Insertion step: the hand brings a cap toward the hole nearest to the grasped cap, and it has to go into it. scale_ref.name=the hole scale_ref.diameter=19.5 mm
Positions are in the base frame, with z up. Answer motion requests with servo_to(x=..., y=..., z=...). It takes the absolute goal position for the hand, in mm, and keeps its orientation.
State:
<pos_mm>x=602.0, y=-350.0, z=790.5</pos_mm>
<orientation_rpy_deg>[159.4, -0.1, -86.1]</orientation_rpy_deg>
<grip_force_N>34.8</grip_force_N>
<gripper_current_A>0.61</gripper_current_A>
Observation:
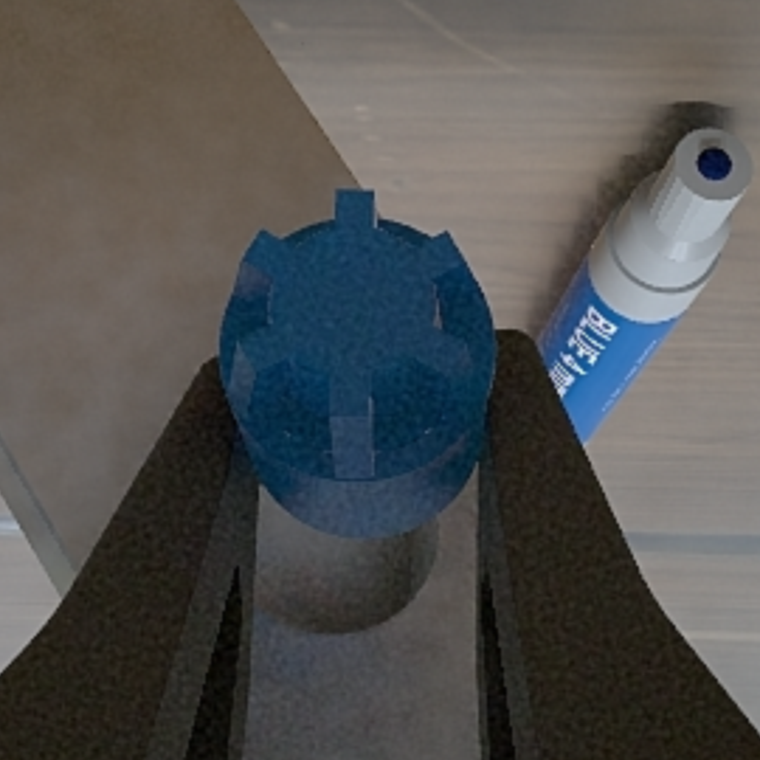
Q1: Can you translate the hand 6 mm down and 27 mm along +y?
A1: servo_to(x=602.0, y=-323.0, z=784.5)
